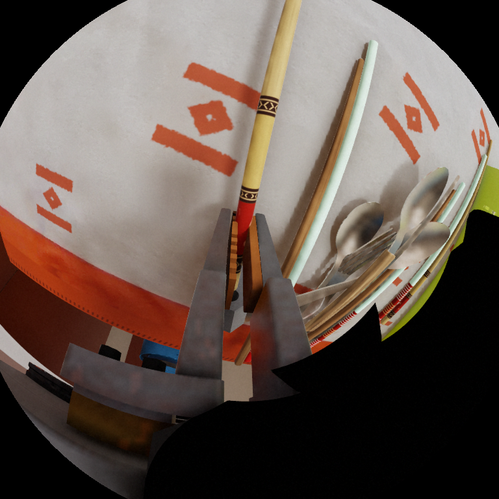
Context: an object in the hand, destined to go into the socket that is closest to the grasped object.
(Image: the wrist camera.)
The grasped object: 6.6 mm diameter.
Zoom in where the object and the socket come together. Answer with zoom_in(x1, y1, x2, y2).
zoom_in(190, 240, 290, 340)
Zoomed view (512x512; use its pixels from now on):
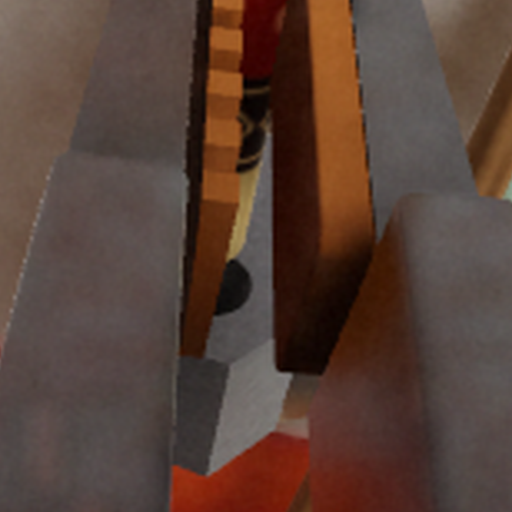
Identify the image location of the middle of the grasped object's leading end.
[209, 243]
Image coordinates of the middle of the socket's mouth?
[209, 282]
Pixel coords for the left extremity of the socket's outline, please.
[166, 274]
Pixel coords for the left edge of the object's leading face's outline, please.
[175, 237]
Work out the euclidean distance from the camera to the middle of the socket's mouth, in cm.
9.7 cm
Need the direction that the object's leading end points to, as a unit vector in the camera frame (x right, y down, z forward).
[-0.19, 0.81, 0.56]
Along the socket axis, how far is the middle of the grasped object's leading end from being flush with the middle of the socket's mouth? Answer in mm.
2.5 mm
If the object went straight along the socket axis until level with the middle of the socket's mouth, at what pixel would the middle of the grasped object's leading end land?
[206, 259]
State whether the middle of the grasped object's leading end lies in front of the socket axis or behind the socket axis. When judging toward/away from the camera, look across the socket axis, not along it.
behind
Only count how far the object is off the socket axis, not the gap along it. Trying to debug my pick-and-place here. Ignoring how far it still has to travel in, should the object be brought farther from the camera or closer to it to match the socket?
Closer
